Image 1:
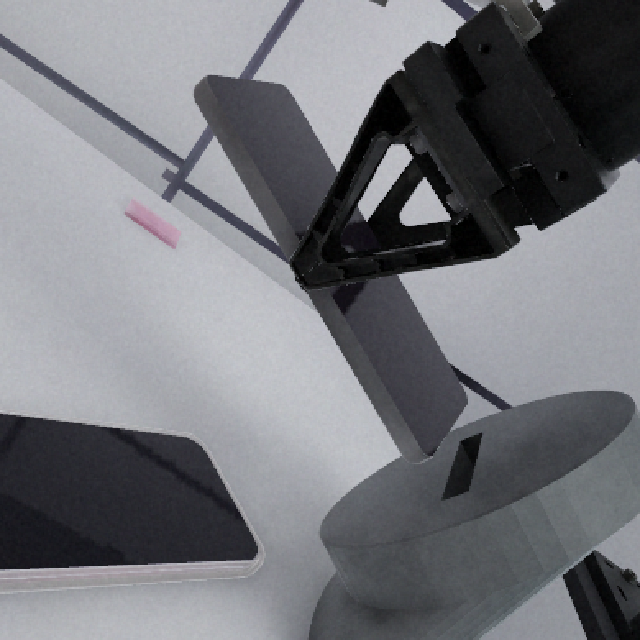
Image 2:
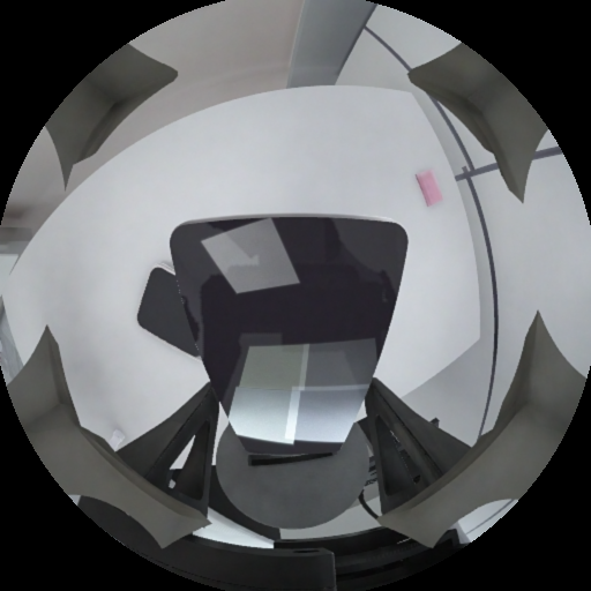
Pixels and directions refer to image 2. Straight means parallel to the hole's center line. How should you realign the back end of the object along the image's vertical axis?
Tilt it down

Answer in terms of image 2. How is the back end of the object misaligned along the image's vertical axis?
Tilted up

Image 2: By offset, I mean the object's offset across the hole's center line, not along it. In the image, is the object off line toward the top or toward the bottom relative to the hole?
Toward the top

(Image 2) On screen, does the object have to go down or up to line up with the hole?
Down

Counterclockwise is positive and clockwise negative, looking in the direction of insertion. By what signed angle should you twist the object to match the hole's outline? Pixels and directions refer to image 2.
+8°

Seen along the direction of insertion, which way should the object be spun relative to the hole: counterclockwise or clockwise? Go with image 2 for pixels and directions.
It should be spun counterclockwise.

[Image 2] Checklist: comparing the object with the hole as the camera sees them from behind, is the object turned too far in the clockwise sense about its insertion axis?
Yes
